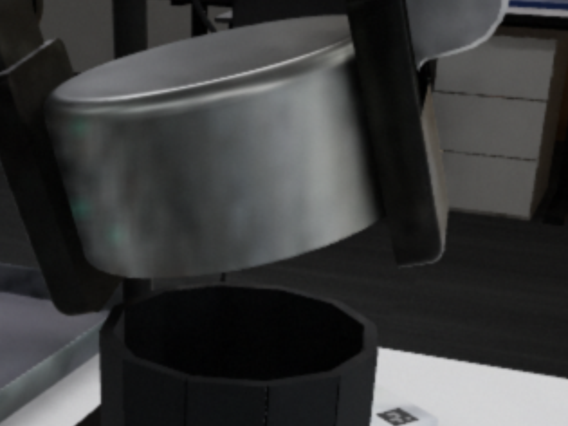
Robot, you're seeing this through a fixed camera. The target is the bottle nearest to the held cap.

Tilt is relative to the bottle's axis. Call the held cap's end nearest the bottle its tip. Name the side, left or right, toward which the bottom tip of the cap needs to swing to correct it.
left
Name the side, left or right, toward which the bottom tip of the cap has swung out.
right
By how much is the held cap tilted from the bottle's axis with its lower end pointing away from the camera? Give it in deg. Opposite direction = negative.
1.1
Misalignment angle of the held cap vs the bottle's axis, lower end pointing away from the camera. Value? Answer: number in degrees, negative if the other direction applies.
1.1
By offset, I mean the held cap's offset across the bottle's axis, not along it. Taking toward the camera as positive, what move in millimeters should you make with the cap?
4 mm
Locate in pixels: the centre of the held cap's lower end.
(243, 215)
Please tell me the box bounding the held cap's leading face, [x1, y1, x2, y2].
[85, 163, 407, 279]
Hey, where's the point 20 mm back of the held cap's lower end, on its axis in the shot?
(215, 83)
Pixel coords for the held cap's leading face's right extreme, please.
(406, 182)
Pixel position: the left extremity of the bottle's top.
(100, 322)
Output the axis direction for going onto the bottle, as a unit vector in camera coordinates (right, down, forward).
[-0.03, 0.89, 0.45]
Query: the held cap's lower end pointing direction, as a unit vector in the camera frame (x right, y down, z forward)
[0.21, 0.87, 0.45]
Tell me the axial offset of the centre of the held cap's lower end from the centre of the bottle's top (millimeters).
17 mm
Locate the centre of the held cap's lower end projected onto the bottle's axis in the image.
(244, 222)
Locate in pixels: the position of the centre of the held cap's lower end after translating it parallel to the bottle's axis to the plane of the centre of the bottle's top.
(240, 318)
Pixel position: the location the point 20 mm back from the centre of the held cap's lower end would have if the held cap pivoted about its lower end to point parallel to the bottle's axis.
(248, 79)
